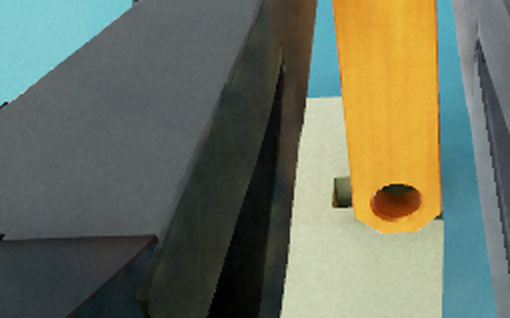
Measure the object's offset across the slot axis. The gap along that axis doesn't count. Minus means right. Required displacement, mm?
4 mm
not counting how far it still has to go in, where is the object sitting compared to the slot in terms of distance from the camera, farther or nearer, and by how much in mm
nearer, 8 mm
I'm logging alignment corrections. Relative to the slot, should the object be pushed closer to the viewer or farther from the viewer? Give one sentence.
It should be pushed farther from the viewer.
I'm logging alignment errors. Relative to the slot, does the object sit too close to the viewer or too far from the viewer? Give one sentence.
It sits too close to the viewer.
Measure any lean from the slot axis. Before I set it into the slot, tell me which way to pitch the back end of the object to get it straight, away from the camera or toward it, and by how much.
Toward the camera by 4°
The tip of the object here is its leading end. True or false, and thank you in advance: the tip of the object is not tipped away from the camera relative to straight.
True
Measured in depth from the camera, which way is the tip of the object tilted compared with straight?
Toward the camera
